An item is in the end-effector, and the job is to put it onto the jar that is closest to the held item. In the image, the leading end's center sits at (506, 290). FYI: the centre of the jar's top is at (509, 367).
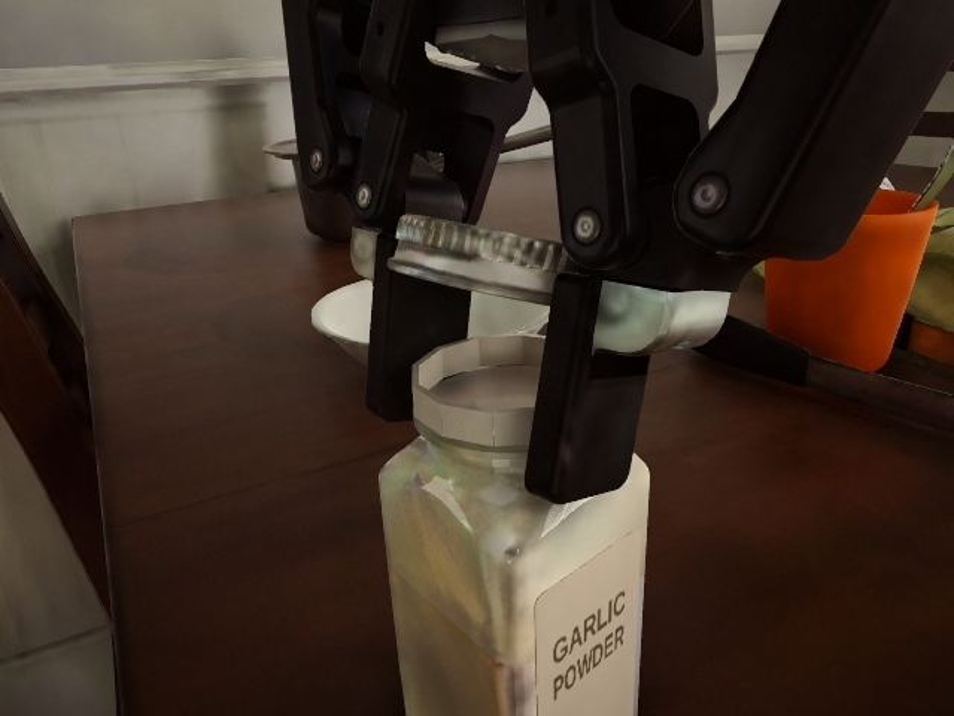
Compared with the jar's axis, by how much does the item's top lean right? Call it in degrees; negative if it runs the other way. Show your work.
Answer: Leading end at (506, 290)
10 mm back along its center line: (517, 236)
If it were straight, that would be at (504, 236)
The difference has a component of 12.7 px right
At about 5.54 px/mm, that's 12.7 / 5.54 = 2.3 mm
Its top leans asin(2.3 / 10) = 13° that way, so its leading end points left
So: +13
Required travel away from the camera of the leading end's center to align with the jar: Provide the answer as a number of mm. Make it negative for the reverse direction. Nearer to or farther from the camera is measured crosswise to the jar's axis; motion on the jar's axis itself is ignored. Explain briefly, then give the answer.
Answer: Leading end at (506, 290), jar at (509, 367)
Gap along the axis ≈ 15.5 mm
Pushed straight on, it lands at (508, 367)
Its miss has a component of 0.1 px farther from the camera
Scale that way ≈ 2.04 px/mm
Offset = 0.1 / 2.04 = 0.0 mm
So: 0.0
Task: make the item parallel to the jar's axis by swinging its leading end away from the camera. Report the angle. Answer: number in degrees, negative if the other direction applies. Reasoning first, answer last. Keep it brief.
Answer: If it were straight, the item would be seen about 73° from end-on
It's seen about 86° from end-on
Its top leans 86 - 73 = 13° farther from the camera, so its leading end points closer to the camera
So: +13
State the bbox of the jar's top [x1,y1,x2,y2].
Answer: [411, 333, 609, 412]
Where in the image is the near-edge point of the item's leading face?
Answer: (513, 302)
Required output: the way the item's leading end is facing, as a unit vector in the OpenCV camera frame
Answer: [-0.19, 0.97, 0.17]
